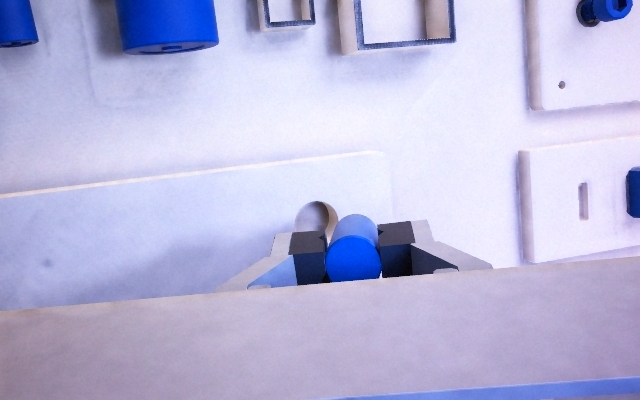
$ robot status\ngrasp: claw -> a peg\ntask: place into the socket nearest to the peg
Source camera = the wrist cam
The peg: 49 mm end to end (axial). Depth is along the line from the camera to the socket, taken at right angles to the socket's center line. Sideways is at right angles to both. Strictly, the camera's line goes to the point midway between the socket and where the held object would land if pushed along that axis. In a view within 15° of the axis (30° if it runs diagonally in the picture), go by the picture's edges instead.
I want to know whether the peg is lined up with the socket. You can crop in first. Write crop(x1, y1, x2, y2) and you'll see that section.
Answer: crop(250, 90, 520, 360)
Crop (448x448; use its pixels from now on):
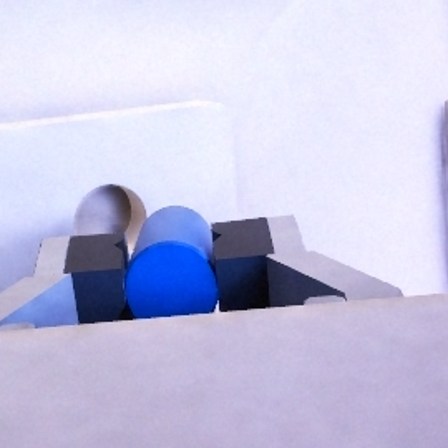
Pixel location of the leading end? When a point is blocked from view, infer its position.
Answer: [175, 242]
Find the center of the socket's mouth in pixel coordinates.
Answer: [110, 221]
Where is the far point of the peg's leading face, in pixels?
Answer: [206, 263]
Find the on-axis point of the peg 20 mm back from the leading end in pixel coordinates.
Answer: [174, 258]
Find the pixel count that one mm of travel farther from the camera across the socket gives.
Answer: 4.2
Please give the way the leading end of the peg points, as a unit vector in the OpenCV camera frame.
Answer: [0.07, -0.10, 0.99]
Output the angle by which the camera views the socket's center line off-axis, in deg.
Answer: 16.9
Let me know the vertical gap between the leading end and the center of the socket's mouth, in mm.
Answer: 25
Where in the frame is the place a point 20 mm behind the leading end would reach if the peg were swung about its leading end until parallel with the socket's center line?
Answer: [207, 260]
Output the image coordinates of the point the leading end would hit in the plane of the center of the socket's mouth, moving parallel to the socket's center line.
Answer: [143, 223]
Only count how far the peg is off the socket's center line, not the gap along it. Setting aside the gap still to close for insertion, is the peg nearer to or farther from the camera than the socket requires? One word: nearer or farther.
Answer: farther
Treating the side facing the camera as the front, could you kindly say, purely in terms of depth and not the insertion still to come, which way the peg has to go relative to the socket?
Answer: Toward the front
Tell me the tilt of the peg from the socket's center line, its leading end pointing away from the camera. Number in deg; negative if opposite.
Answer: 16.7
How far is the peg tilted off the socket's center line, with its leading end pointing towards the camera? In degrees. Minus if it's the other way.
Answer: -16.7
